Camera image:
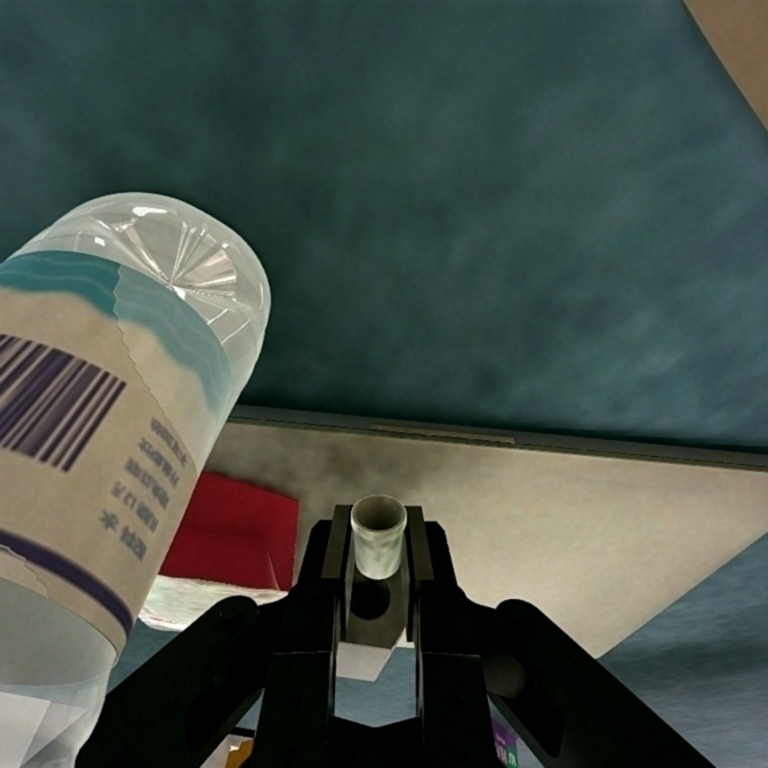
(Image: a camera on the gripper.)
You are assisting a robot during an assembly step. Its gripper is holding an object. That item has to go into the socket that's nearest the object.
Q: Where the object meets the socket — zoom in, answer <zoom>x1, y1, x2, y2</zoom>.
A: <zoom>270, 470, 450, 650</zoom>
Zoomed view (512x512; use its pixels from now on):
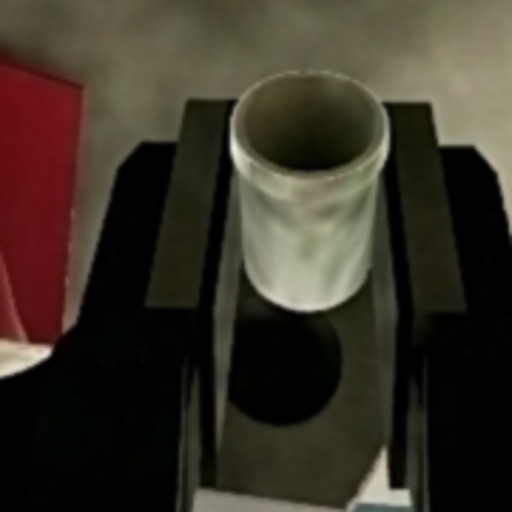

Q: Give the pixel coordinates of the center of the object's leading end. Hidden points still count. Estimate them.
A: (307,265)

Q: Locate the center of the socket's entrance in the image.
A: (278,356)

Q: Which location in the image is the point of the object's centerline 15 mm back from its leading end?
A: (308,169)

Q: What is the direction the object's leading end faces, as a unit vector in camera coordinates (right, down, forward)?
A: [-0.02, 0.89, 0.45]

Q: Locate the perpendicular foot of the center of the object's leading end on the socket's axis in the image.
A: (310,266)

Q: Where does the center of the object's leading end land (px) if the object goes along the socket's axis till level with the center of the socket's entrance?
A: (275,355)

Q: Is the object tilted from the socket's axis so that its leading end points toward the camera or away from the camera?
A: toward

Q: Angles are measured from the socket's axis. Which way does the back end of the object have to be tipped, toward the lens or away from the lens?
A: Toward the lens

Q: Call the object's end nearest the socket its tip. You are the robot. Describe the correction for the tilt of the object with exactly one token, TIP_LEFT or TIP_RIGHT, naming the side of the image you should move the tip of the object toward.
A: TIP_LEFT

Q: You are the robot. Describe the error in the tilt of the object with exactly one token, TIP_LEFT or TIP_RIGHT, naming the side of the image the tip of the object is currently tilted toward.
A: TIP_RIGHT
